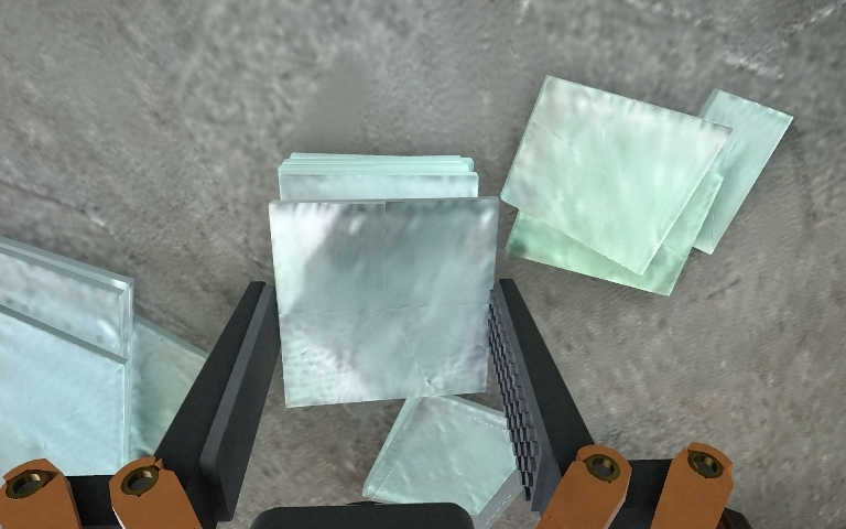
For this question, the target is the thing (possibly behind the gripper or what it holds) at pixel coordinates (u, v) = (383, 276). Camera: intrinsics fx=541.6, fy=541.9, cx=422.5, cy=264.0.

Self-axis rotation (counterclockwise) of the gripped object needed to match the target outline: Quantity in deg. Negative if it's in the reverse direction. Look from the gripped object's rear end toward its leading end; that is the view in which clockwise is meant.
0
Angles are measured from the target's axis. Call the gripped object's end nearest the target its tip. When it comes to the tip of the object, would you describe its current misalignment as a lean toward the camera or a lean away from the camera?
Away
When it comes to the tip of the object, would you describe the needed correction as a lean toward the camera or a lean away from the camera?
Toward
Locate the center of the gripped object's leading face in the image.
(385, 305)
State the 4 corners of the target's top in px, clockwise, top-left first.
(278, 175), (483, 175), (470, 359), (298, 363)
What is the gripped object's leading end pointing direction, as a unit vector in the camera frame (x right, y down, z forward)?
[-0.04, -0.38, 0.92]
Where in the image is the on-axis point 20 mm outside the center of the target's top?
(383, 307)
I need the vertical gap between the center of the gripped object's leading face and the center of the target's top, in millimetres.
18
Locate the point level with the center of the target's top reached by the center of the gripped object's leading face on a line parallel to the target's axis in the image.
(386, 276)
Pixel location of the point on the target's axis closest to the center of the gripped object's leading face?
(383, 305)
